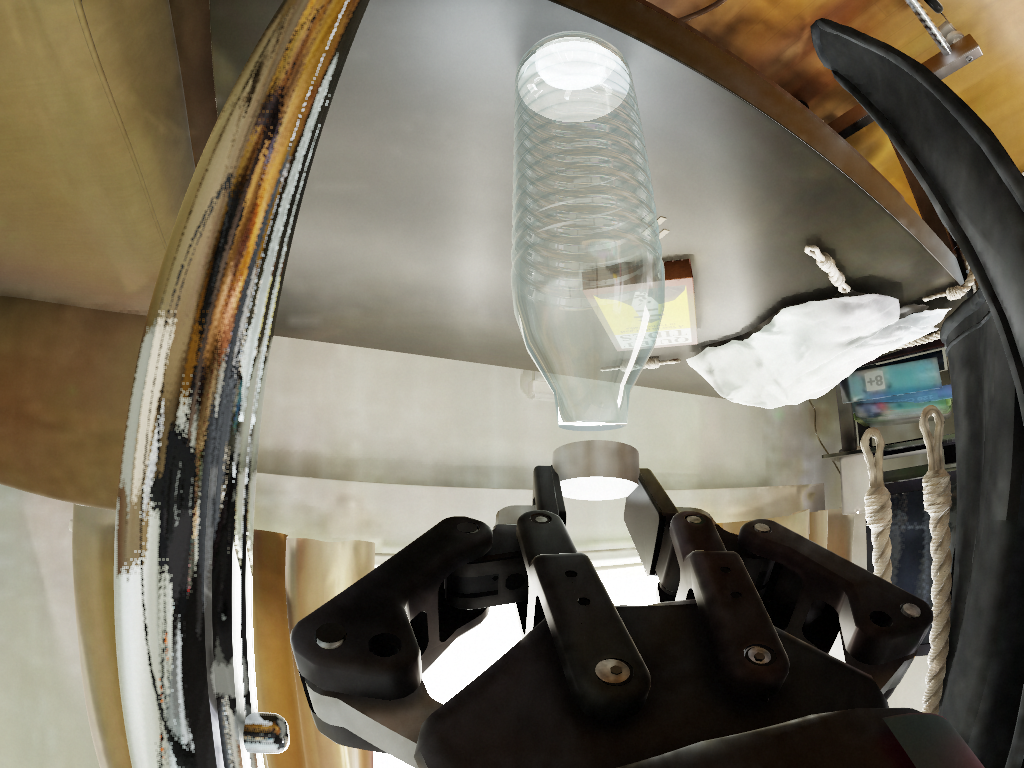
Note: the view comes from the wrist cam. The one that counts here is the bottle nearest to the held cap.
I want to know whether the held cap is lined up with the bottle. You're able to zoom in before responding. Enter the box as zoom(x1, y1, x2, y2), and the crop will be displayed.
zoom(520, 390, 670, 540)
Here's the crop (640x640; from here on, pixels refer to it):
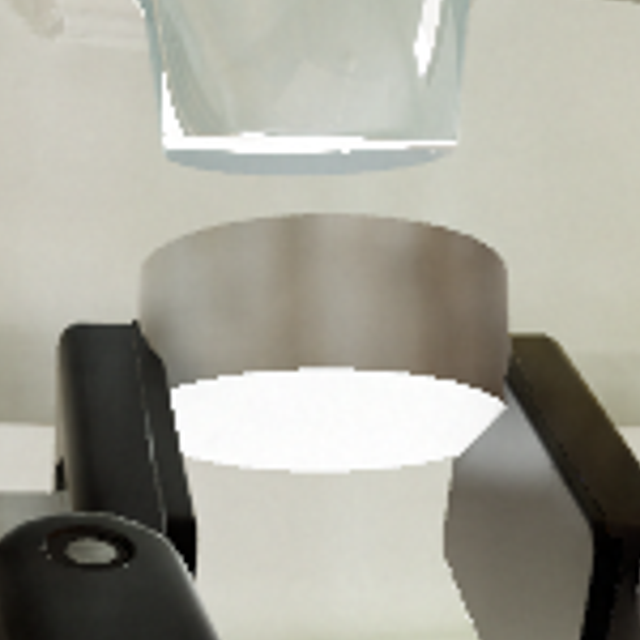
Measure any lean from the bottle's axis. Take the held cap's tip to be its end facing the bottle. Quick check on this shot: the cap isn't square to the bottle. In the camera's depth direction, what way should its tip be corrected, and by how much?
Toward the camera, 13°
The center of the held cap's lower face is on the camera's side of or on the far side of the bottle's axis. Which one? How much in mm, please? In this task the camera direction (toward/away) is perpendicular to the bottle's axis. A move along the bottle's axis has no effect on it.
Camera's side, 6.9 mm
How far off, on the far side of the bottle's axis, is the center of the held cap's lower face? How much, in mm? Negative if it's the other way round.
-6.9
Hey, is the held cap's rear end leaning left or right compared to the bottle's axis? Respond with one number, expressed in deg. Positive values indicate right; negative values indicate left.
-1
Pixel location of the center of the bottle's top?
[310, 151]
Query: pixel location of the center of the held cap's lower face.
[322, 279]
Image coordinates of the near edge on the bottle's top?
[309, 123]
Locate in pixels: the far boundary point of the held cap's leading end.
[322, 336]
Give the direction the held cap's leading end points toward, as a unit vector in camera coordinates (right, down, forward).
[0.06, -0.89, 0.46]
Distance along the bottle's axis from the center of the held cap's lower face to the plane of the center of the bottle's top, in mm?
11.6 mm
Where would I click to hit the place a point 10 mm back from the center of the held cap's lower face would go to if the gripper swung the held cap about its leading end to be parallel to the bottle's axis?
[324, 404]
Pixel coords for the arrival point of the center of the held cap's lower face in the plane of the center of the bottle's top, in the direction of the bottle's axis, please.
[320, 136]
